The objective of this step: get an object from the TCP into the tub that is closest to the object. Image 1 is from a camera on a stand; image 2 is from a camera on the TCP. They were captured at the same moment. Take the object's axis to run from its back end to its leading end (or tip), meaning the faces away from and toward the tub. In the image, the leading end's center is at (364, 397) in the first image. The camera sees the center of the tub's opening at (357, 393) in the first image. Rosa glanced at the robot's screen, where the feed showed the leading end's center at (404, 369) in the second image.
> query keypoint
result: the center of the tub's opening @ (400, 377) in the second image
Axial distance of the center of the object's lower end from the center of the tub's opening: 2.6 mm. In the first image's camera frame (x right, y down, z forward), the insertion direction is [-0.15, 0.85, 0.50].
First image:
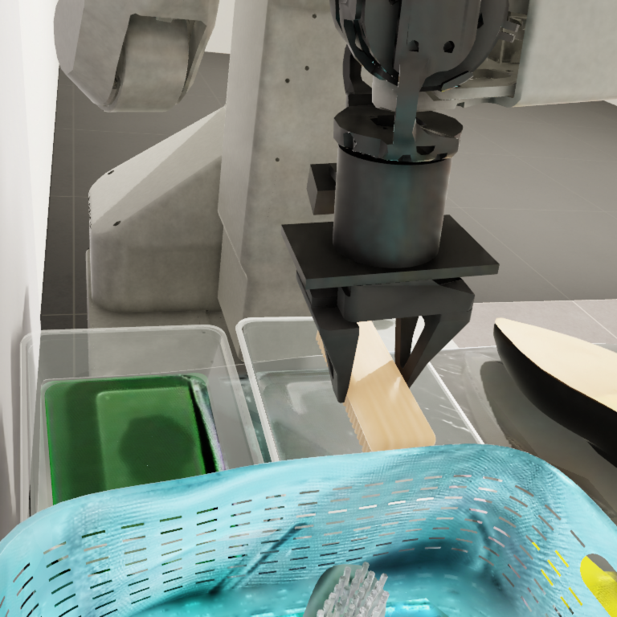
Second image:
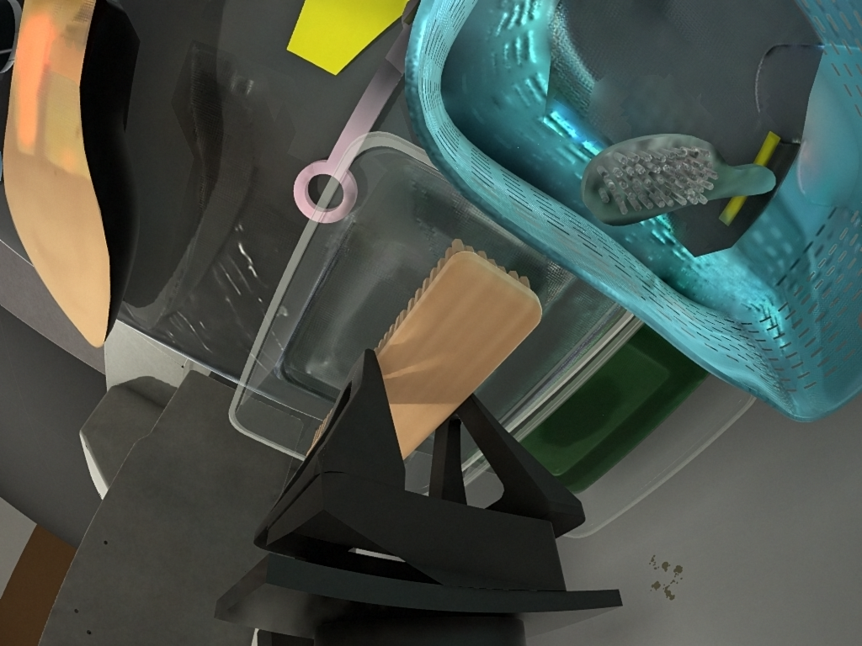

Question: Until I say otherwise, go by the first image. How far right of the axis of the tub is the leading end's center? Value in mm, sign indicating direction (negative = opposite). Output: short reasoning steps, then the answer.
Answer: Leading end at (364, 397), tub at (357, 393)
Gap along the axis ≈ 2.6 mm
Pushed straight in, it lands at (363, 400)
Its miss has a component of 7.5 px right
Scale that way ≈ 1.57 px/mm
Offset = 7.5 / 1.57 = 4.8 mm
Answer: 4.8
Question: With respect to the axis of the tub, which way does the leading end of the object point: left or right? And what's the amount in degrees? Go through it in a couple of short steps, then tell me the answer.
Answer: Leading end at (364, 397)
20 mm back along its center line: (371, 372)
If it were straight, that would be at (370, 371)
The difference has a component of 0.7 px right
At about 1.62 px/mm, that's 0.7 / 1.62 = 0.4 mm
Its back end leans asin(0.4 / 20) = 1° that way, so its leading end points left
Answer: 1° left
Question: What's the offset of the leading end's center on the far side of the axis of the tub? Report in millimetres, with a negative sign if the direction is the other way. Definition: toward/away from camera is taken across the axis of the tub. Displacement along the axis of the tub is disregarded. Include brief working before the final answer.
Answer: The first image: leading end at (364, 397), tub at (357, 393)
The second image: leading end at (404, 369), tub at (400, 377)
Let g be the gap along the axis, d the offset away from the first image's camera, and s the offset to the right in the first image
s ≈ 4.8 mm
In the first image it looks -1.1 mm out along the axis: 0.8 g + 0.6 d = -1.1
In the second image it looks 0.9 mm across the axis (right is positive): -0.77 d - 0.64 s = 0.9
Solving: g = 2.5 mm, d = -5.2 mm
Answer: -5.2
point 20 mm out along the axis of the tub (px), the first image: (363, 368)
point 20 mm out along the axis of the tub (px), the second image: (396, 408)
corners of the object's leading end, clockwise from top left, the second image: (459, 231), (530, 278), (369, 457), (315, 432)
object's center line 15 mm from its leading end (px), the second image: (400, 392)
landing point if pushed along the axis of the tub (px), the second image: (404, 365)
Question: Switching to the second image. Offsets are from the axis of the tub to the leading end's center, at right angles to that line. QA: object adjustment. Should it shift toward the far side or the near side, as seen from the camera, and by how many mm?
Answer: Far side, 7.0 mm
